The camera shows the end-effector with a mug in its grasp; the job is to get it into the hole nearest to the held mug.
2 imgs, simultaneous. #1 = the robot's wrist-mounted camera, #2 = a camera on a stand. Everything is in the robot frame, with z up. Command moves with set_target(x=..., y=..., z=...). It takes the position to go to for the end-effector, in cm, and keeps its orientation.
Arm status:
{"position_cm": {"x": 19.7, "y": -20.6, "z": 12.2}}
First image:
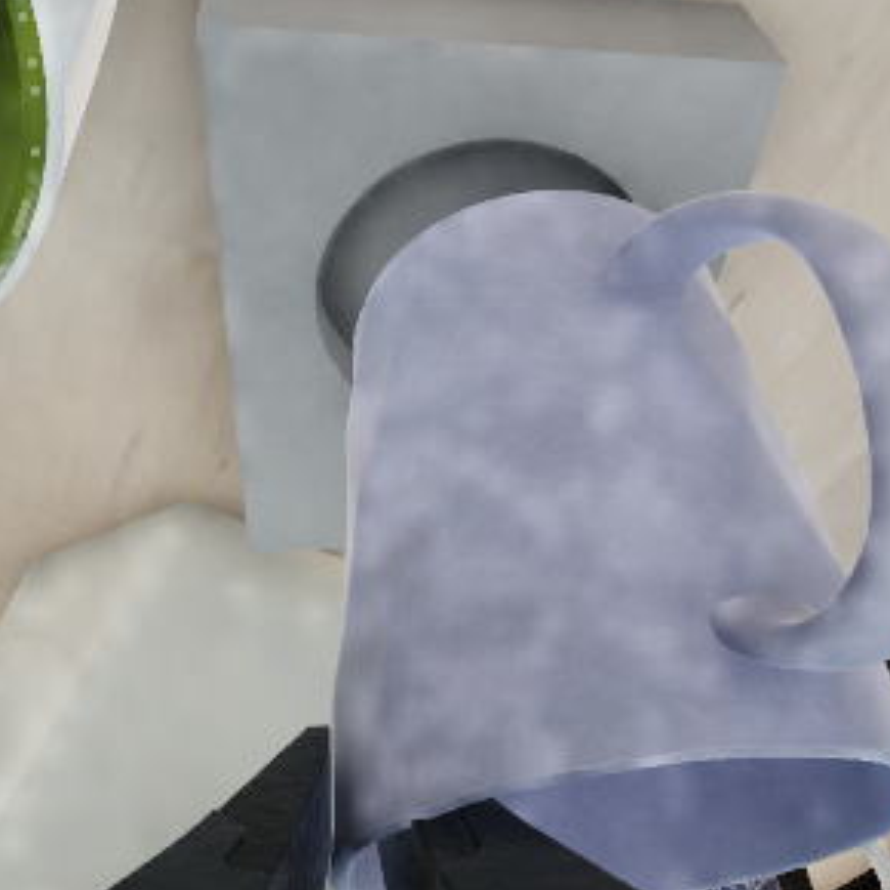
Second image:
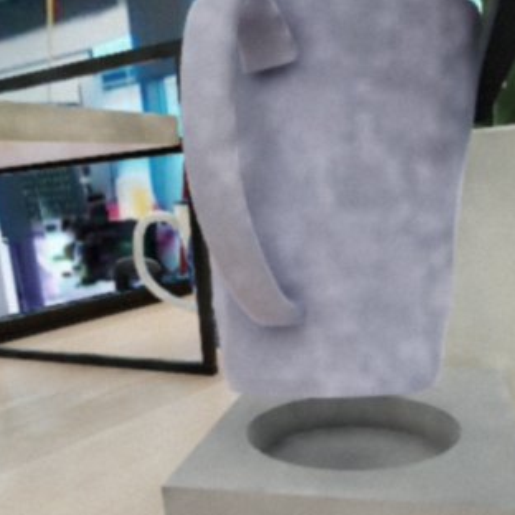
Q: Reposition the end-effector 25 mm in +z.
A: set_target(x=19.7, y=-20.6, z=14.7)

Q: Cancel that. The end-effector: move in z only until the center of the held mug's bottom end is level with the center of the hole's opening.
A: set_target(x=19.7, y=-20.6, z=10.5)
